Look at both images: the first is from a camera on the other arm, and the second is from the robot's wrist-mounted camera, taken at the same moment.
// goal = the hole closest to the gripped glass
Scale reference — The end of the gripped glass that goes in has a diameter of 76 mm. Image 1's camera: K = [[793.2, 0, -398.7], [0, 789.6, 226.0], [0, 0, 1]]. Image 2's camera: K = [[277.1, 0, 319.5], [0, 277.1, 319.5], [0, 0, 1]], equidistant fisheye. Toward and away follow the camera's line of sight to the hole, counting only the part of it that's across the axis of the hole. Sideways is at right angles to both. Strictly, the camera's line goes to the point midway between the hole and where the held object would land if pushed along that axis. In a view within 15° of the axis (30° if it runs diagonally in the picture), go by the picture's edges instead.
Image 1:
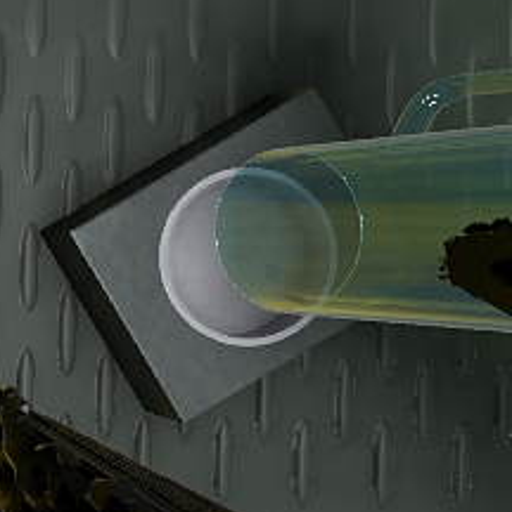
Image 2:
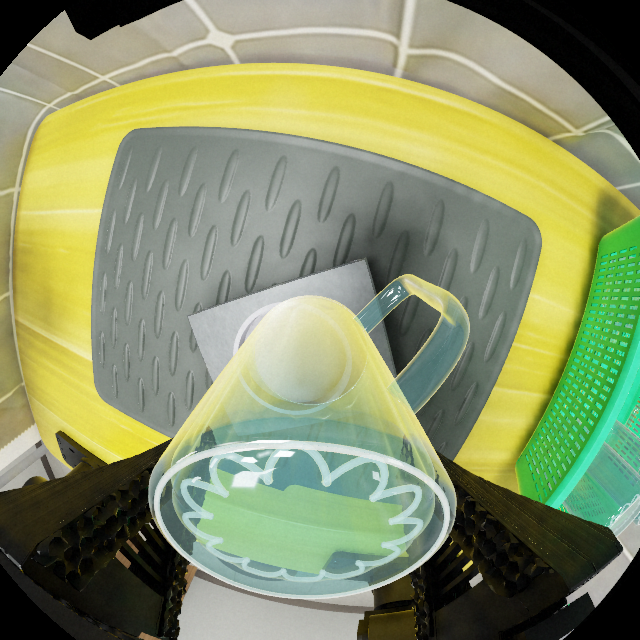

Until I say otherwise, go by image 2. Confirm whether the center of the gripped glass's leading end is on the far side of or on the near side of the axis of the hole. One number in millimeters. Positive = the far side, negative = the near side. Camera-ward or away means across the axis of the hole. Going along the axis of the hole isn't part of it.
-14.2

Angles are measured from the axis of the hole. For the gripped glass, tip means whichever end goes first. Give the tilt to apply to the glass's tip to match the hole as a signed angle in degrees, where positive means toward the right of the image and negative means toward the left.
+5°
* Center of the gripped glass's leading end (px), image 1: (288, 230)
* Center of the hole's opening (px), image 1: (248, 256)
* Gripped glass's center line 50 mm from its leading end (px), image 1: (411, 229)
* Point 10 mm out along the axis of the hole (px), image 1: (266, 257)
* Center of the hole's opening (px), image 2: (290, 362)
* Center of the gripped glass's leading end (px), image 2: (310, 354)
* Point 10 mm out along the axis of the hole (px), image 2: (287, 367)
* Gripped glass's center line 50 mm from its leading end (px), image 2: (308, 389)
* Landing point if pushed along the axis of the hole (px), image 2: (311, 350)
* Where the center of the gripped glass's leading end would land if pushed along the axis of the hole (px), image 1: (274, 230)
